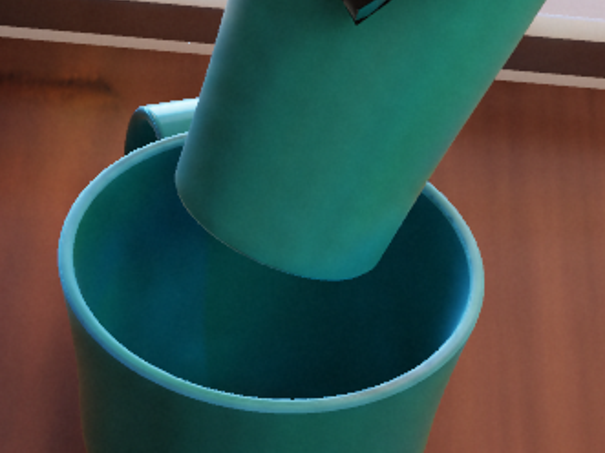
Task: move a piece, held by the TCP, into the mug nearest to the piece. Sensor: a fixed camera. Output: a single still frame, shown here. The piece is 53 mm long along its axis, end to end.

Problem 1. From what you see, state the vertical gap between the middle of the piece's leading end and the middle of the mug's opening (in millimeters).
7

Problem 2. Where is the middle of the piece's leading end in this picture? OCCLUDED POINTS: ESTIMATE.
(276, 218)

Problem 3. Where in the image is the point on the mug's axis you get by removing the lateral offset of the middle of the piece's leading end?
(278, 217)

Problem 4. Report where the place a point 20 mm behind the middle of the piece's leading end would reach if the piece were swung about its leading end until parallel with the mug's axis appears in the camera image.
(290, 100)

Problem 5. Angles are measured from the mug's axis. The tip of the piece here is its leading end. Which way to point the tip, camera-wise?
Away from the camera.

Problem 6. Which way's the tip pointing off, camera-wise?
Toward the camera.

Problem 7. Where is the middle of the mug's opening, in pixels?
(273, 255)

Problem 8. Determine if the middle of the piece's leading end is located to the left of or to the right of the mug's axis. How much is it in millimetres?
0 mm

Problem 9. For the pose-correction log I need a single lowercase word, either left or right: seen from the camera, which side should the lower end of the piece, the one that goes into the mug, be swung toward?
right

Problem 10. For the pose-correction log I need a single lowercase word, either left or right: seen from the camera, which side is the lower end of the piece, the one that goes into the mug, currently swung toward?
left

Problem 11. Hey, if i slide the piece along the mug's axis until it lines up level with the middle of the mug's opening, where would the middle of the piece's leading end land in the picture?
(271, 256)

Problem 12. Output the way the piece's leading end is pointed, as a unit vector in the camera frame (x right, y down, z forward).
[-0.39, 0.86, 0.33]

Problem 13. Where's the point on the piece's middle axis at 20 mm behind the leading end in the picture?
(332, 93)

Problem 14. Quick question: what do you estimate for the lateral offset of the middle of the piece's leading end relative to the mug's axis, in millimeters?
0
